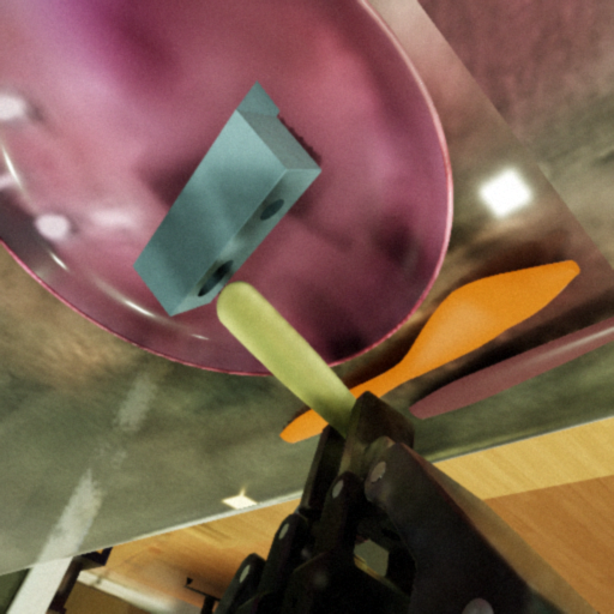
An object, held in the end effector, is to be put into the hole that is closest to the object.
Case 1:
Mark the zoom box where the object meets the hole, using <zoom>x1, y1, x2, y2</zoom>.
<zoom>150, 200, 390, 440</zoom>
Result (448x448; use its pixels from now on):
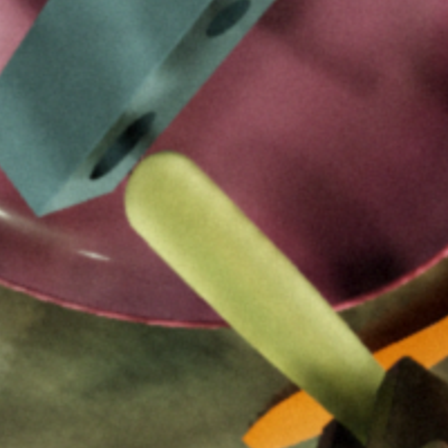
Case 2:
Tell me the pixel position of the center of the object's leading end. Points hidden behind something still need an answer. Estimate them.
(136, 168)
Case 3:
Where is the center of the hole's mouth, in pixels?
(122, 146)
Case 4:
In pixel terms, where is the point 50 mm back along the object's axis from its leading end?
(316, 353)
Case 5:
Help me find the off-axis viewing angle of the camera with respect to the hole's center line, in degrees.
72°
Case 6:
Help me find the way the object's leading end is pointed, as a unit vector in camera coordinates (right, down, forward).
[-0.70, -0.69, 0.16]
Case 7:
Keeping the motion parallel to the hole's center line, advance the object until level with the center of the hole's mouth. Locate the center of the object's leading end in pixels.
(122, 150)
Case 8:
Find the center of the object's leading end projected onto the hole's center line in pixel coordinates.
(136, 164)
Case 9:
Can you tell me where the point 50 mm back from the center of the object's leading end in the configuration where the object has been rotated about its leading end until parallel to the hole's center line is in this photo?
(294, 372)
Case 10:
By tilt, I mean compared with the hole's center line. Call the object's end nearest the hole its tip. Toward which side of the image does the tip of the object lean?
Left
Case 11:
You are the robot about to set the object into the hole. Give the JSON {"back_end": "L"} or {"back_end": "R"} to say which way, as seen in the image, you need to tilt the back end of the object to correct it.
{"back_end": "L"}
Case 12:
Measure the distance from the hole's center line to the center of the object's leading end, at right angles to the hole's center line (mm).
2 mm
